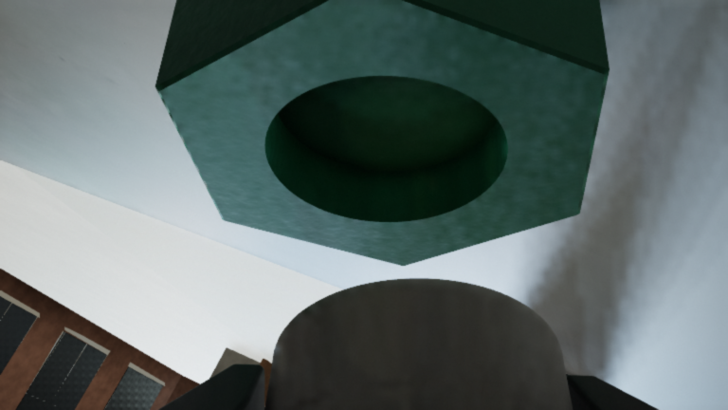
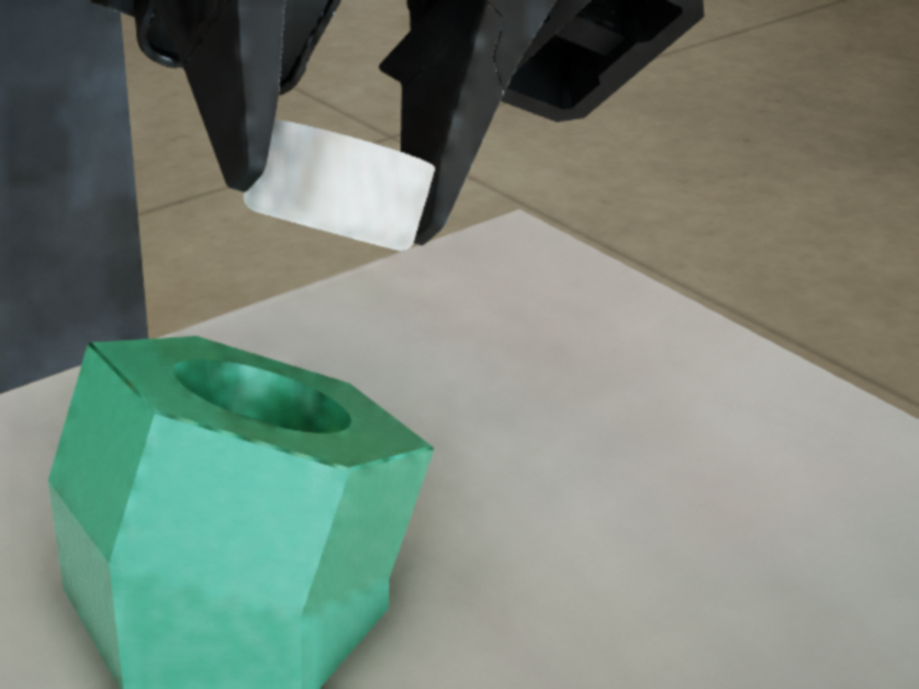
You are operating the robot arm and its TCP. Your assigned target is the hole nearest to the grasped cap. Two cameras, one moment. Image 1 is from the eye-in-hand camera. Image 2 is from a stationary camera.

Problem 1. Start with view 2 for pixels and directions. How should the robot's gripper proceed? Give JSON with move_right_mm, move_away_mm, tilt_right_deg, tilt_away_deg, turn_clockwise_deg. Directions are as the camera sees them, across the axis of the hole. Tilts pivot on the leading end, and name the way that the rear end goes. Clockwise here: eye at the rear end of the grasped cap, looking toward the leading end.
{"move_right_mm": -2.0, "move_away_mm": -8.4, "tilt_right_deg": 3, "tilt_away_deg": -8, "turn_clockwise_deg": 0}
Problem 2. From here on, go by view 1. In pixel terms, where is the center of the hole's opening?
(386, 158)
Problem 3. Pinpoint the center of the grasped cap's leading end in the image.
(416, 354)
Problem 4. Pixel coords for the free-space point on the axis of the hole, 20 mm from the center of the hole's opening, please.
(381, 265)
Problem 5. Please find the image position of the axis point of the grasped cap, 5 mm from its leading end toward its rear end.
(417, 387)
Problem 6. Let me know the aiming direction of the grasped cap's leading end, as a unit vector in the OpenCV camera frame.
[0.04, -0.75, 0.66]
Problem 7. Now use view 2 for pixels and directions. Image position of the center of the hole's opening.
(264, 395)
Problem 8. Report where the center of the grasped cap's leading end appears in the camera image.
(327, 231)
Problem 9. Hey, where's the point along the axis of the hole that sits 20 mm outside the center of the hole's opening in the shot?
(292, 308)
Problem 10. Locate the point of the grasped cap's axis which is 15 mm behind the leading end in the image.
(345, 163)
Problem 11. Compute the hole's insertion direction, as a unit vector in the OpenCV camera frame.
[-0.32, 0.93, 0.19]
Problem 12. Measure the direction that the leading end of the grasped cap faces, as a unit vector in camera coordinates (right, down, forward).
[-0.26, 0.96, 0.05]
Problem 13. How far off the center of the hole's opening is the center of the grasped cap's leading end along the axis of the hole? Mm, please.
36.7 mm
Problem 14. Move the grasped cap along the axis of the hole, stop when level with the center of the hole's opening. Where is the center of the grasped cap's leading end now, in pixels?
(276, 388)
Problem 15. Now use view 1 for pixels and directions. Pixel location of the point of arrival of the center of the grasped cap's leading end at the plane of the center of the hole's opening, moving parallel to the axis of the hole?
(420, 134)
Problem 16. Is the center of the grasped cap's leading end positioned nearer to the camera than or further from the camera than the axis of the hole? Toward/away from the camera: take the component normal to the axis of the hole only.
nearer
